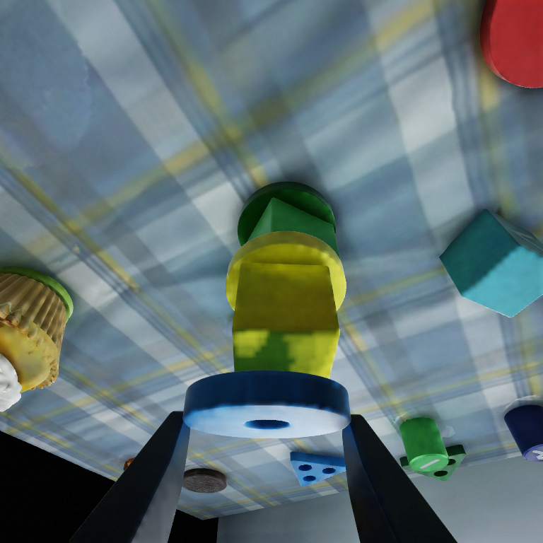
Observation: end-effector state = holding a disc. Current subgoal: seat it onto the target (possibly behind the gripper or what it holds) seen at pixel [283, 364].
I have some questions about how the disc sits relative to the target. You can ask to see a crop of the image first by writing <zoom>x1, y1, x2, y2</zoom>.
<zoom>120, 260, 390, 530</zoom>
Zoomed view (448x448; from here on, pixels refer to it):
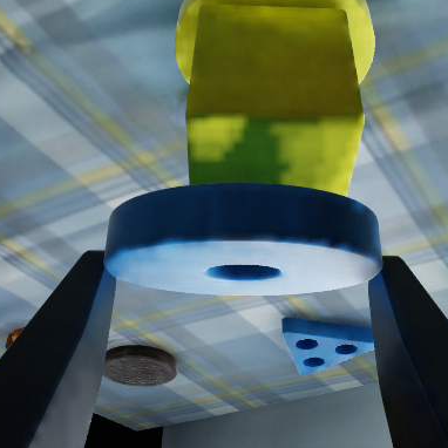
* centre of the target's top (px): (270, 173)
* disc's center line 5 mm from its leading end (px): (243, 255)
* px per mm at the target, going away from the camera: 3.4
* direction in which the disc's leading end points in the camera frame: [0.01, -0.83, 0.55]
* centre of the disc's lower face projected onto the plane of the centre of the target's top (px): (245, 173)

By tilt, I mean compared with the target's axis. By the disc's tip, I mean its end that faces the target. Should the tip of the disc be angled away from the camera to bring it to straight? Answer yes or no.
yes
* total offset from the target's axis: 4.5 mm
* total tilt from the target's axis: 17 degrees
